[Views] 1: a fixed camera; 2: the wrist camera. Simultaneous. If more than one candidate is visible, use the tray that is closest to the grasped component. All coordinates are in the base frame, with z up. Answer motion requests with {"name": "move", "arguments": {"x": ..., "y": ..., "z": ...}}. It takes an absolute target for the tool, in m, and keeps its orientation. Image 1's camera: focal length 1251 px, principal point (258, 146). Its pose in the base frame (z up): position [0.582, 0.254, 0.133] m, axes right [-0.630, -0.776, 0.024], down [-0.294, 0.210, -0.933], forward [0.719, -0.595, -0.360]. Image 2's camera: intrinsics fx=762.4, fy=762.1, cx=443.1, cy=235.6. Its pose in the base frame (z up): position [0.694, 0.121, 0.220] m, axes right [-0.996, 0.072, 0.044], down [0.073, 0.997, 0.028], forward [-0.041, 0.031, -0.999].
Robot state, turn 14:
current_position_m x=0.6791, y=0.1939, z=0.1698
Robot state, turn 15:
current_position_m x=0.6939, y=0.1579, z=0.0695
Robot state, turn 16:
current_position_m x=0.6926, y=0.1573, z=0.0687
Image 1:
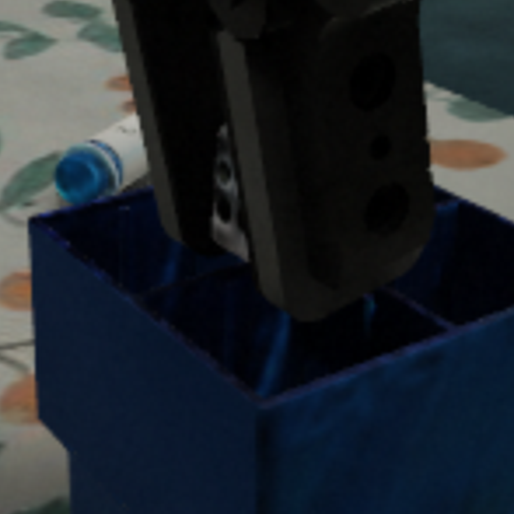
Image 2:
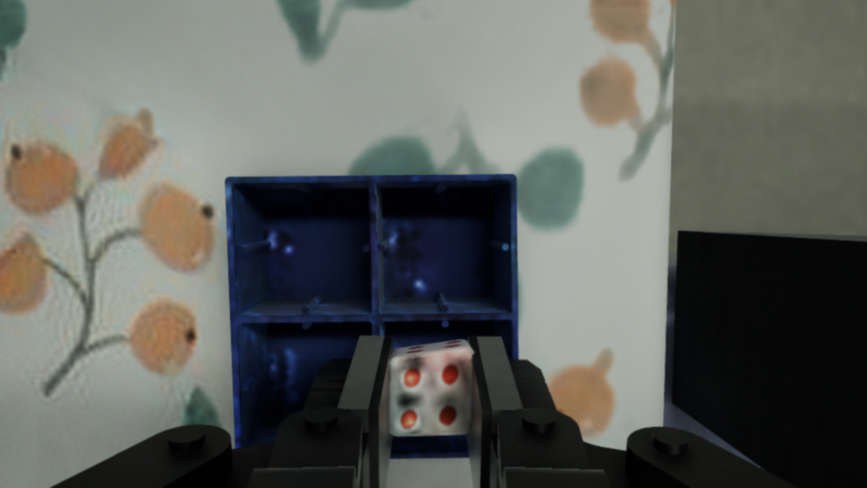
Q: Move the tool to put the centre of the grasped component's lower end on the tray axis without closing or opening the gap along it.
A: {"name": "move", "arguments": {"x": 0.6893, "y": 0.1605, "z": 0.0687}}
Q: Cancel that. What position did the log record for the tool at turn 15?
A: x=0.6939, y=0.1579, z=0.0695
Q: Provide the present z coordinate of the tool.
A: 0.0687
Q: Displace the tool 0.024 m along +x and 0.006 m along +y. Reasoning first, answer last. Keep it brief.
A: Now at x=0.6926, y=0.1573, z=0.0687
Move by x=0.0240, y=0.0060, z=0.0000
x: 0.6926 + 0.0240 = 0.7166
y: 0.1573 + 0.0060 = 0.1633
z: 0.0687 + 0.0000 = 0.0687
=> {"name": "move", "arguments": {"x": 0.7166, "y": 0.1633, "z": 0.0687}}
